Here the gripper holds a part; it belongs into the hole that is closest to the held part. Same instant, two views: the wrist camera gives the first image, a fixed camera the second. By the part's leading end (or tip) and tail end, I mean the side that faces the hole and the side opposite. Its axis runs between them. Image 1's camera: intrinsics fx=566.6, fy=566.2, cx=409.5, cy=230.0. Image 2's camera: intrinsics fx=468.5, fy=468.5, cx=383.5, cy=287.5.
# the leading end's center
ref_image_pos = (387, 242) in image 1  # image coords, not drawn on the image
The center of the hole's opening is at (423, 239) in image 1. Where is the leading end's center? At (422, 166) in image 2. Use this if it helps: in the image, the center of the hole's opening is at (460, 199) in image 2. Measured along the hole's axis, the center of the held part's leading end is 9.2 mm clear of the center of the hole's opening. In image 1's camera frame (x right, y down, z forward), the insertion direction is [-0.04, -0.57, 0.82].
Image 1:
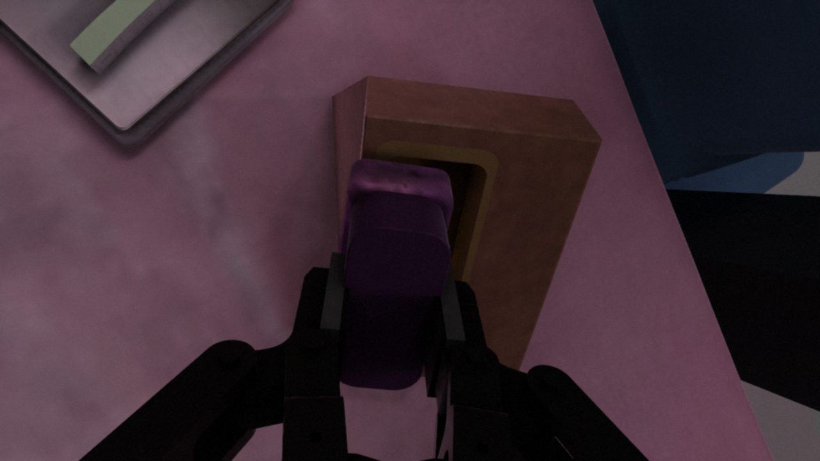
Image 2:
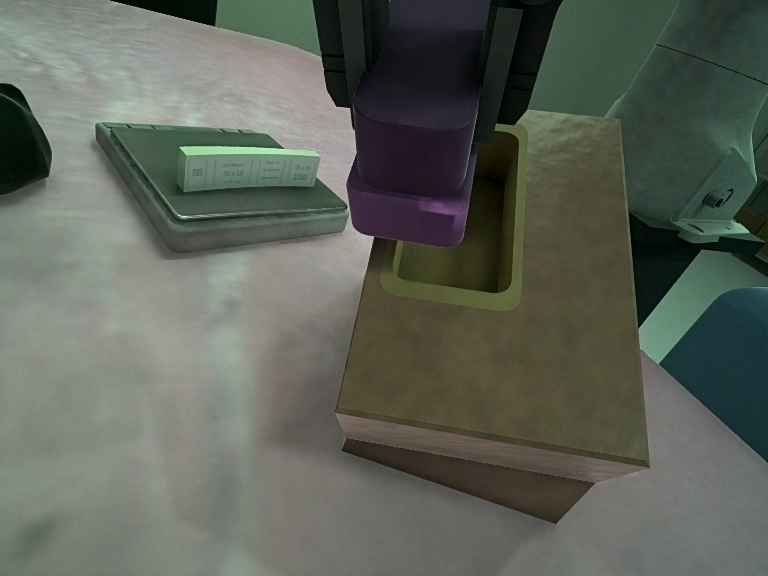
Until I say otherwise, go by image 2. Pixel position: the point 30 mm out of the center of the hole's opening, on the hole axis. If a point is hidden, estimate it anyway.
(474, 129)
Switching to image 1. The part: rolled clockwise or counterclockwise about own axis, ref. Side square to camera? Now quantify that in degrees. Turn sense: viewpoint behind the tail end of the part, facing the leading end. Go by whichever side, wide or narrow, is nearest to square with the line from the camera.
Clockwise, 10°
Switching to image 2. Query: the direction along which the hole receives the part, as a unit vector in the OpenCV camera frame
[0.02, 0.47, 0.88]
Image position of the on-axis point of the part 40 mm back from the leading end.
(432, 45)
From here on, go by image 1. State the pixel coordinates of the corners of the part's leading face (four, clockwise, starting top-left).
(353, 154), (451, 168), (416, 316), (332, 307)
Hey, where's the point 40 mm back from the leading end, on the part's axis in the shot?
(389, 317)
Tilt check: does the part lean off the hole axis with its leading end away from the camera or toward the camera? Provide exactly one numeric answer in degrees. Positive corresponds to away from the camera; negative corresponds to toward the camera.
3
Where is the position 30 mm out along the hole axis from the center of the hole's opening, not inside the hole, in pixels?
(428, 293)
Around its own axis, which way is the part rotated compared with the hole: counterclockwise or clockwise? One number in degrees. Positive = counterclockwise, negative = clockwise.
-2
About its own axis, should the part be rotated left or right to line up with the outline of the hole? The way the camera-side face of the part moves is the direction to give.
Left
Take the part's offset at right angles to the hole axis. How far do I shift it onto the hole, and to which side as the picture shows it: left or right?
12.7 mm to the right
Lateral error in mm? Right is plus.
-12.7 mm
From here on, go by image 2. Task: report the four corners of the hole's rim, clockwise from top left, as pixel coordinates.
(420, 122), (519, 133), (510, 295), (390, 278)
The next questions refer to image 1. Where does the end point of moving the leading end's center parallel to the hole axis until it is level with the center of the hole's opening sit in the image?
(387, 228)
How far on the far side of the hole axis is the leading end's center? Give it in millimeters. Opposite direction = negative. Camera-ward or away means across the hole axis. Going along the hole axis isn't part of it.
-6.2
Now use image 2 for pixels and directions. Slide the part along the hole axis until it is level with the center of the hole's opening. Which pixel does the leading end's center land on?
(421, 185)
